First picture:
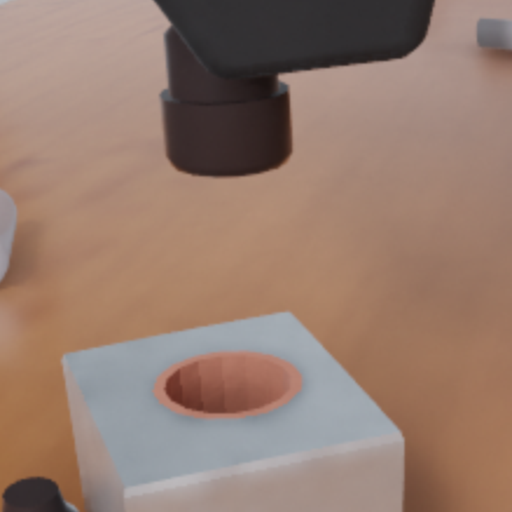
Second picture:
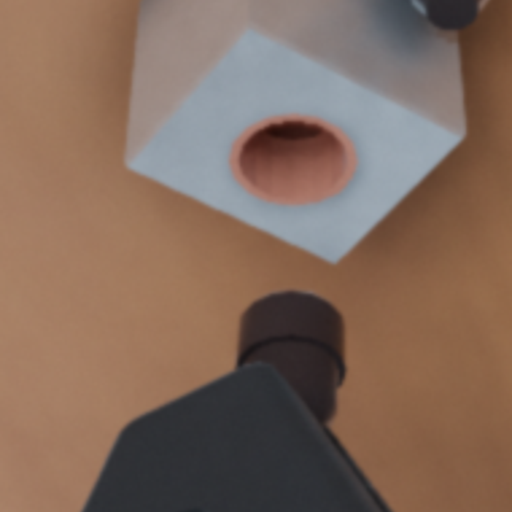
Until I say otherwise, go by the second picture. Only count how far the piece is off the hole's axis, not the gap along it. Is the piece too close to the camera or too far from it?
Too far
